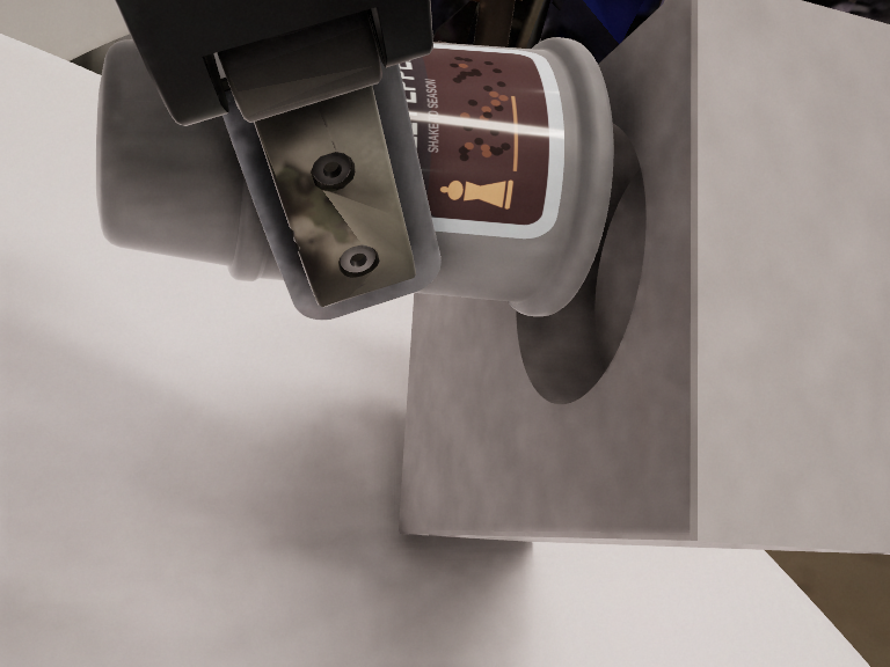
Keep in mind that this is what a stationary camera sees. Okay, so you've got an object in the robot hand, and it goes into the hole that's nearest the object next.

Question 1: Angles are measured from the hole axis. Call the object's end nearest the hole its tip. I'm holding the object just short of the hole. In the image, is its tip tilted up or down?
Up
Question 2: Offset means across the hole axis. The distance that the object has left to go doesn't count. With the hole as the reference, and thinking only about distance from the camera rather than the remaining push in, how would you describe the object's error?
Further from the camera than the target
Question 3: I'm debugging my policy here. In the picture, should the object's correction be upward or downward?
Downward
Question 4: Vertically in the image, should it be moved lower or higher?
Lower
